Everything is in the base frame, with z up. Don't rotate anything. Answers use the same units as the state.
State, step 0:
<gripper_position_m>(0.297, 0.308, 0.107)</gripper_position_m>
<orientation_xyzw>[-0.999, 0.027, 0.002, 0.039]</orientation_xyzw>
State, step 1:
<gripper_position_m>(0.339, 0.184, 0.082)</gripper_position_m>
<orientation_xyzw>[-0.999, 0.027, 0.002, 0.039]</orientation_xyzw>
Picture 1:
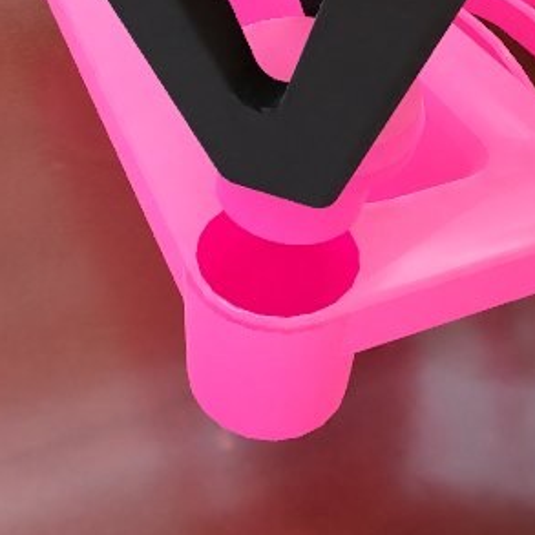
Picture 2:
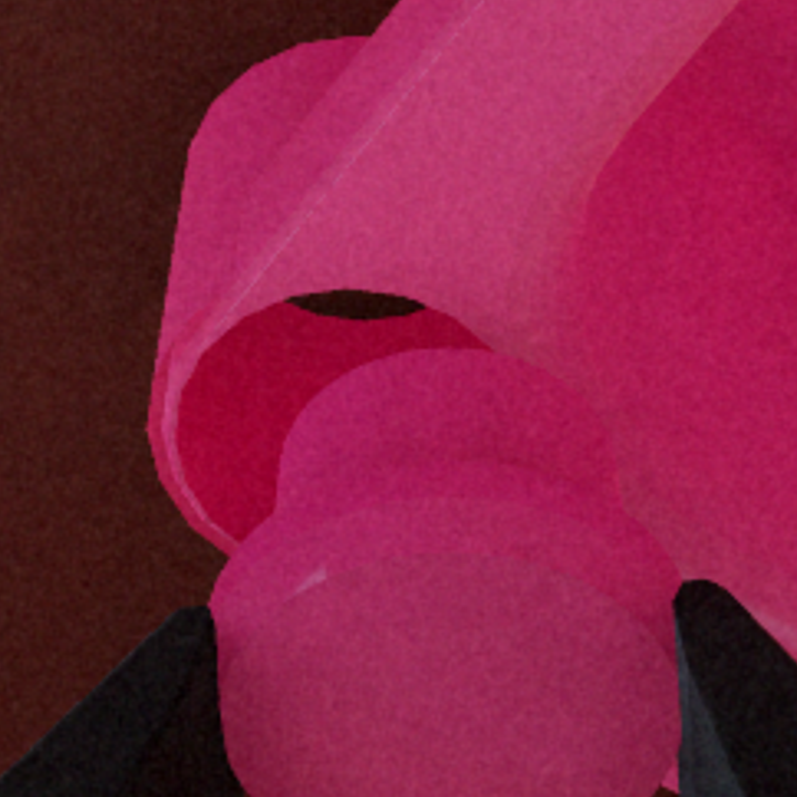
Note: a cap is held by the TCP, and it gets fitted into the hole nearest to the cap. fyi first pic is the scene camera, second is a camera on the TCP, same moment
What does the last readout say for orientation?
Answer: [-0.999, 0.027, 0.002, 0.039]
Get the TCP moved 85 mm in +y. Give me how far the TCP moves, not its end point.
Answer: (0.000, 0.085, 0.000)
